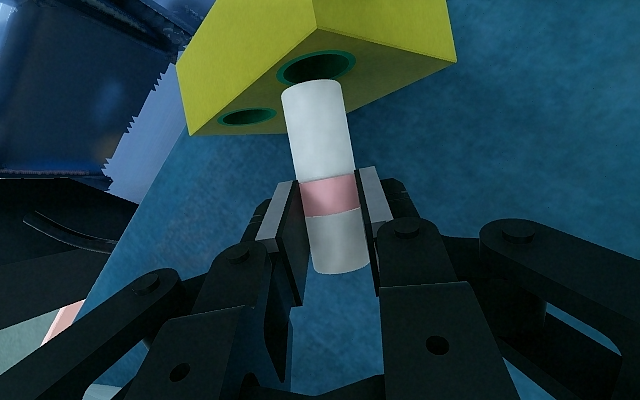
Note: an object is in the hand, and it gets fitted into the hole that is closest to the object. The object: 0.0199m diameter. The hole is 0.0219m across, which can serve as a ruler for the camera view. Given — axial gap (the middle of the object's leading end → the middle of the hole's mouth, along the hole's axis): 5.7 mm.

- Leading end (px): (310, 89)
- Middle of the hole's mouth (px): (316, 70)
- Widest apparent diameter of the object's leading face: 60 px
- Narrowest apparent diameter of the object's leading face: 17 px
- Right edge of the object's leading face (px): (340, 83)
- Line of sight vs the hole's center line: 69°
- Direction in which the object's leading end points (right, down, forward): [-0.18, -0.98, -0.06]
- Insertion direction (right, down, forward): [-0.19, -0.98, -0.01]
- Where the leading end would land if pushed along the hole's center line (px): (307, 72)
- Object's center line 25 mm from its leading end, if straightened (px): (324, 163)
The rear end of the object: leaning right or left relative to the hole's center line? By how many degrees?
1° left
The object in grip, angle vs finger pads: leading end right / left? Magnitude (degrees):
1° left
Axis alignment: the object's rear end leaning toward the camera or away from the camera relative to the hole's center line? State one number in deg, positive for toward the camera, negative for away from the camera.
-3
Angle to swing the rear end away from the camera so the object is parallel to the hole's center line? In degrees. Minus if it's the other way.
-3
